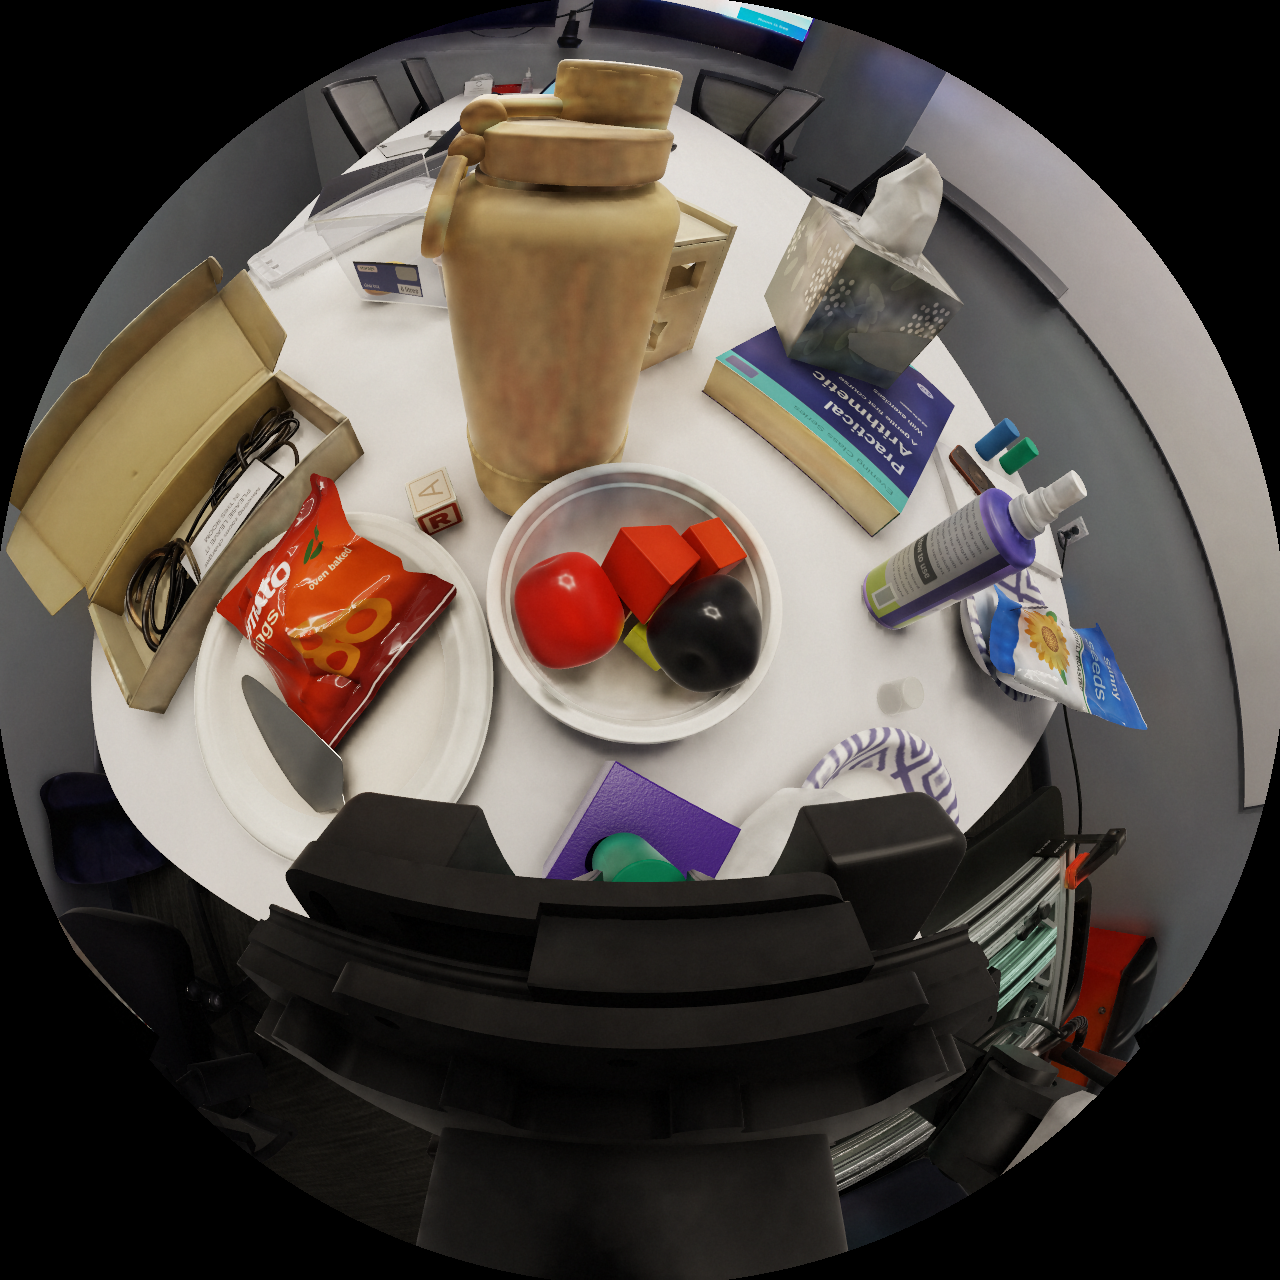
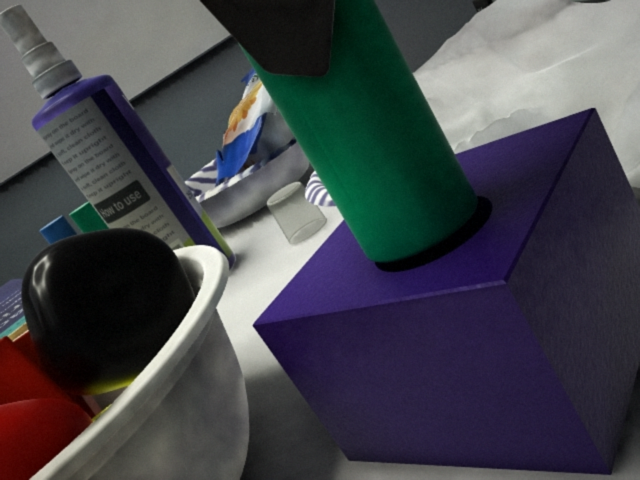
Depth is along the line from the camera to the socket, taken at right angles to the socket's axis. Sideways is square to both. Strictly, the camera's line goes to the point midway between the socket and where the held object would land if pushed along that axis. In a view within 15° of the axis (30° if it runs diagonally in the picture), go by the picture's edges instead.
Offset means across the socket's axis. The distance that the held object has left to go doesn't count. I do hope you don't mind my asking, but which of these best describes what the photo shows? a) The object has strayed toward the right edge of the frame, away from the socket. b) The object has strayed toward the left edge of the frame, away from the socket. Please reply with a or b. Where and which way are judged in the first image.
a
